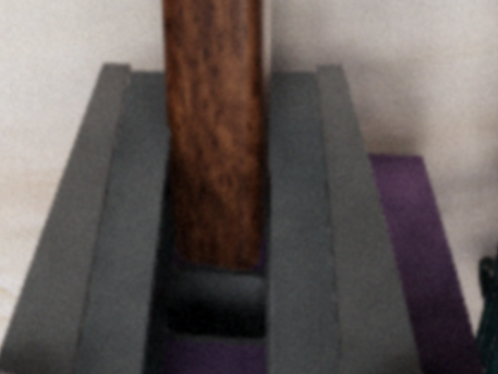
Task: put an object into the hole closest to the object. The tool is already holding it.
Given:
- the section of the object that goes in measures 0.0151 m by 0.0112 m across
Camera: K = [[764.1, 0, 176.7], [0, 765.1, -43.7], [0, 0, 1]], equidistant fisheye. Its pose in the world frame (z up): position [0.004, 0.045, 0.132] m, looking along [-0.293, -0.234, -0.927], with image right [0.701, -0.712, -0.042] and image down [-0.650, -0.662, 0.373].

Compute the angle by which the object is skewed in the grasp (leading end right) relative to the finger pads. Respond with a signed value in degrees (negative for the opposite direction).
0

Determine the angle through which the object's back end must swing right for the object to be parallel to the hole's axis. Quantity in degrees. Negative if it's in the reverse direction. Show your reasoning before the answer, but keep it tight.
Leading end at [220, 254]
30 mm back along its center line: [218, 110]
If it were straight, that would be at [237, 110]
The difference has a component of 18.3 px left
At about 6.67 px/mm, that's 18.3 / 6.67 = 2.7 mm
Its back end leans asin(2.7 / 30) = 5° that way, so its leading end points right
So: 5

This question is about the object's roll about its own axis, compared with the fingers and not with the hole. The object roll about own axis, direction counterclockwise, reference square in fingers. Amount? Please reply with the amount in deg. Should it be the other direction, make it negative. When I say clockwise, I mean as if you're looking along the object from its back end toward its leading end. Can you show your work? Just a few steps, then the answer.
Across its leading end, its midline runs from [182, 248] to [260, 260]
Square in the fingers, that would run from [181, 253] to [260, 254]
So it's rolled about 11° clockwise
So: -11

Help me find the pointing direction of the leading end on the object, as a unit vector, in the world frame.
[-0.68, -0.73, 0.00]

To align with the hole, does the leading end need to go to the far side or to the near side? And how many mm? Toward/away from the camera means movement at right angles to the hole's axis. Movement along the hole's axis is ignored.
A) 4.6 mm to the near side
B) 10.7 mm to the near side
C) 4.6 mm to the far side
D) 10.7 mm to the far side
B

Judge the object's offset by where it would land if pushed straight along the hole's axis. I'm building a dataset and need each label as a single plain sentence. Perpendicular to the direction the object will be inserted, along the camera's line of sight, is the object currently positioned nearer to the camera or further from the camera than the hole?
It is positioned further from the camera.

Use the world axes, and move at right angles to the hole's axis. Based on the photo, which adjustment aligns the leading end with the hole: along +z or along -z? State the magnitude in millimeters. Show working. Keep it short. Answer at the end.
Move right ≈ 0.8 mm, along [0.66, -0.74, 0.09]
Move to the far side ≈ -10.7 mm, along [0.06, -0.07, -1.00]
z: 0.8 × 0.09 + -10.7 × -1.0 = 10.8 mm
So: 10.8 mm +z

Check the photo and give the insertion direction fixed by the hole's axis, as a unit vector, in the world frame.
[-0.75, -0.66, 0.00]

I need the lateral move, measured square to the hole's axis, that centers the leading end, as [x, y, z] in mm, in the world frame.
[-0.1, 0.1, 10.8]

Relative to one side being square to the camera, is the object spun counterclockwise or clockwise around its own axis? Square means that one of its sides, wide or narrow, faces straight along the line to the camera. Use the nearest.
clockwise

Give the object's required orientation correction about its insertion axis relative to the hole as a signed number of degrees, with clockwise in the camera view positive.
-11°

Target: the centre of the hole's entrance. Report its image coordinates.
[219, 304]

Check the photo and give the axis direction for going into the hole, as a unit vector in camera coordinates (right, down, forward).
[-0.05, 0.93, 0.37]

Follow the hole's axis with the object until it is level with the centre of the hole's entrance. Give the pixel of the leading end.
[220, 258]
